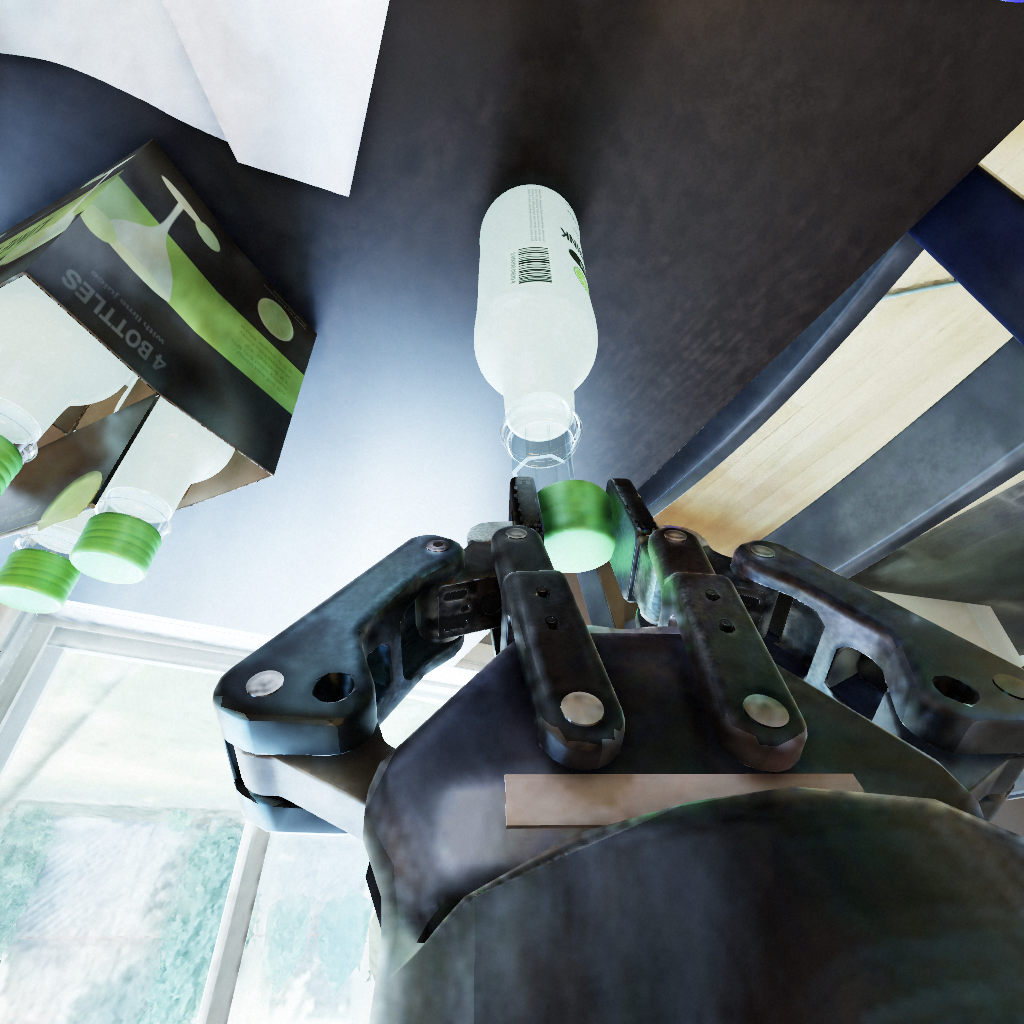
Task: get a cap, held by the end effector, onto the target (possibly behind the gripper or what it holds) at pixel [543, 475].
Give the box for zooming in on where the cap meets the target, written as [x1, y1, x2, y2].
[450, 400, 650, 600]
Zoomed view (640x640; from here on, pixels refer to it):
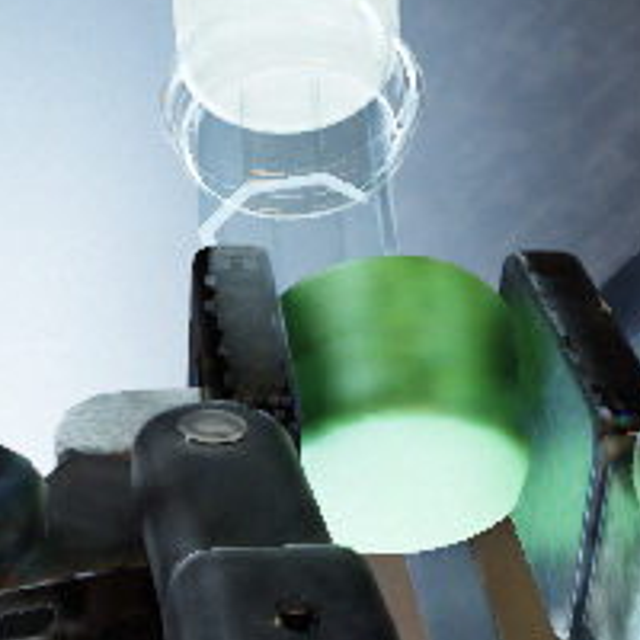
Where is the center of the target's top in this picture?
(299, 242)
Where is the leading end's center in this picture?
(382, 336)
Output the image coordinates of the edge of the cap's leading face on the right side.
(514, 325)
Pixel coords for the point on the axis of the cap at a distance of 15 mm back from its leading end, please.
(396, 463)
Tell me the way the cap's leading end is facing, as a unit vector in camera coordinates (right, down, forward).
[-0.02, -0.79, 0.61]
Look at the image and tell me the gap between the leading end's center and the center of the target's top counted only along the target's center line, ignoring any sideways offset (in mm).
10.2 mm
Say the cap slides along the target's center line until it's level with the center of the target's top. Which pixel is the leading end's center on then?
(375, 257)
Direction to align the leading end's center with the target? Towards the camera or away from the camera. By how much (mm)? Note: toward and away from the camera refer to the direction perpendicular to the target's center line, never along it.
towards, 3.2 mm
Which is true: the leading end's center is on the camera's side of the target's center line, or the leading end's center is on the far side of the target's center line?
far side
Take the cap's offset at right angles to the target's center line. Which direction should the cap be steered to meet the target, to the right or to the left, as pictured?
It should be steered to the left.
